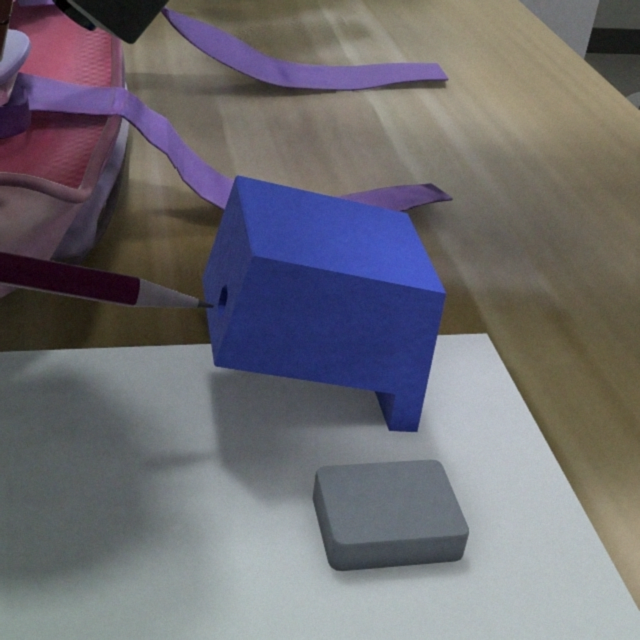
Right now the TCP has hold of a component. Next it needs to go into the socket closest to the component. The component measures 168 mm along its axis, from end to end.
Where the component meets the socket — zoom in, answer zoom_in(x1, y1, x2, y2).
zoom_in(100, 250, 240, 390)
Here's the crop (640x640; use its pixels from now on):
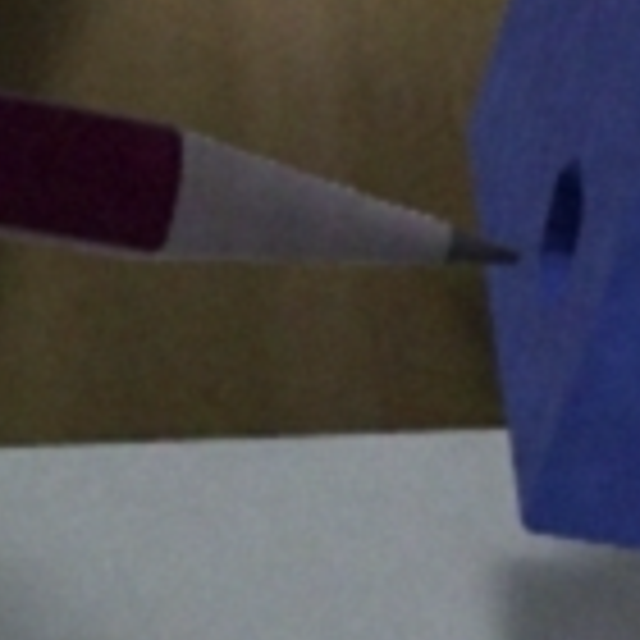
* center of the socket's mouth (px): (561, 232)
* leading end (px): (518, 257)
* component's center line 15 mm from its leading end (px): (269, 212)
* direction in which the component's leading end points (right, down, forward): [0.92, 0.17, 0.36]
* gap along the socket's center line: 2.6 mm
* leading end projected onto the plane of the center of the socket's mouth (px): (560, 265)
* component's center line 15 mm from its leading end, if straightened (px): (268, 214)
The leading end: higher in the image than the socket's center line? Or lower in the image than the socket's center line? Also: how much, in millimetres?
lower, 1.9 mm
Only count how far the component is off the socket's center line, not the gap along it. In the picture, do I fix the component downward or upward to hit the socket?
Fix it upward in the picture.
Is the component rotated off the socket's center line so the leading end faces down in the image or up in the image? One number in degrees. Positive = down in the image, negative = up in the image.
0
